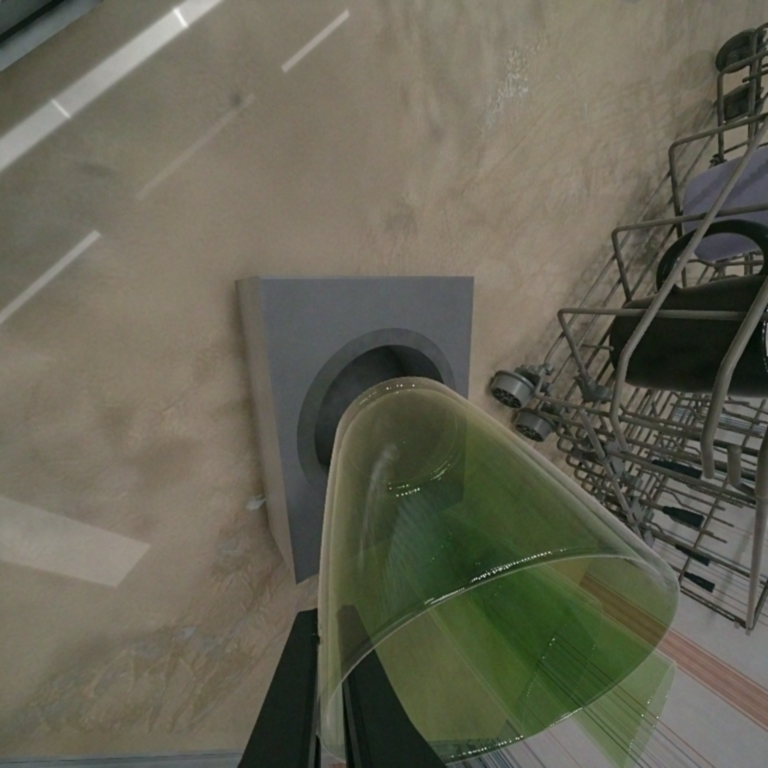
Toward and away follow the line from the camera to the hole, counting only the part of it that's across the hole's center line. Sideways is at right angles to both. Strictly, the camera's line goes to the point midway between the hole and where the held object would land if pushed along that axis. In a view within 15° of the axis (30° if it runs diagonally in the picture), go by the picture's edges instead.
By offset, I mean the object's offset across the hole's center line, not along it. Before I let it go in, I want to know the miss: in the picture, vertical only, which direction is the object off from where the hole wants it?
Down

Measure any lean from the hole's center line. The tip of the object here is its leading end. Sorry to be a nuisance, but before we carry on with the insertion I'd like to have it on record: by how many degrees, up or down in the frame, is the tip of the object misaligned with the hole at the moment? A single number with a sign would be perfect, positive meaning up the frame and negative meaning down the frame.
+21°

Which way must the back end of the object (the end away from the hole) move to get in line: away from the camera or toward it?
Away from the camera
